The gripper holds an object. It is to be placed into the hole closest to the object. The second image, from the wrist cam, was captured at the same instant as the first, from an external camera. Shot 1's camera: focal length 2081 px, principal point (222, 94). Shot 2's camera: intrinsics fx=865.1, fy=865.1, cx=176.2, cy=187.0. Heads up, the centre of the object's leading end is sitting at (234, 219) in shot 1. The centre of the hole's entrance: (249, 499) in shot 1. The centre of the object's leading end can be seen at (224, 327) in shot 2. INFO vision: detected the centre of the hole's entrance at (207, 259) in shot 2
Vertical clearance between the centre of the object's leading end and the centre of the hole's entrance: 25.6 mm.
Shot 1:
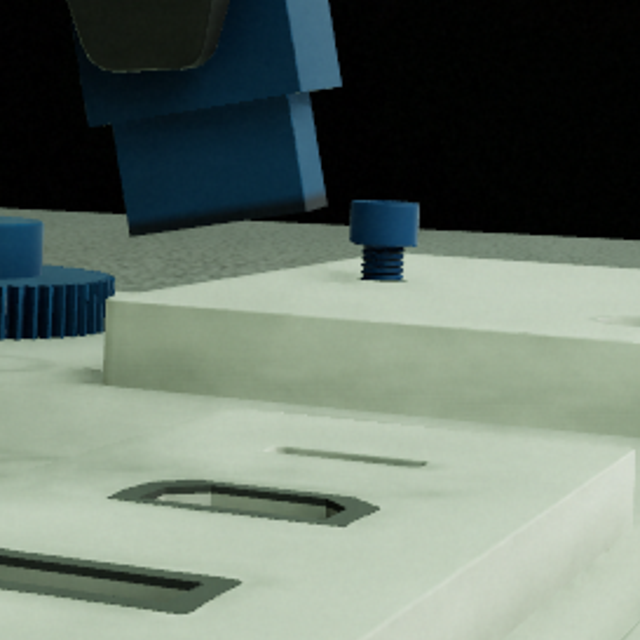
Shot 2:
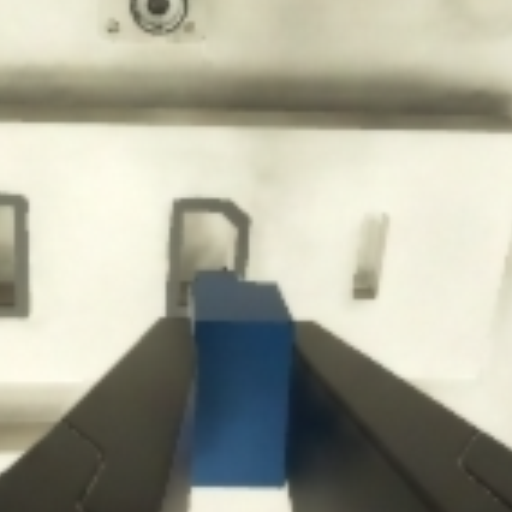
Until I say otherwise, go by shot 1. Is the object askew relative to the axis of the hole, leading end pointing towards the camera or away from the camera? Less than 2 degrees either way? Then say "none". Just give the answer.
none
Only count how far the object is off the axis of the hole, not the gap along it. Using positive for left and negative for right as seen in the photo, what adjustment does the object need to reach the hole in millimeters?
-2.4 mm
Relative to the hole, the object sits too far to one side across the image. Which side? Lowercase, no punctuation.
left
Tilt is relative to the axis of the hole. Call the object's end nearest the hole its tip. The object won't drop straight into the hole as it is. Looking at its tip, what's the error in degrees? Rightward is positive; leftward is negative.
+12°
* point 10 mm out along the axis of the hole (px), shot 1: (253, 390)
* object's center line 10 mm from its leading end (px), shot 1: (217, 112)
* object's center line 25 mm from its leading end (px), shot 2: (240, 405)
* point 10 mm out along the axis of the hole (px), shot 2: (215, 288)
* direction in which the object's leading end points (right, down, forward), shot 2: [-0.02, -0.21, 0.98]
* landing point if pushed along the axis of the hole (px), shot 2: (203, 248)
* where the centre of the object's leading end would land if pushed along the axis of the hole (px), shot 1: (223, 498)
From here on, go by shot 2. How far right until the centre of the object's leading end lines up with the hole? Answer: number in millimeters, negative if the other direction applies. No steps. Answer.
+0.2
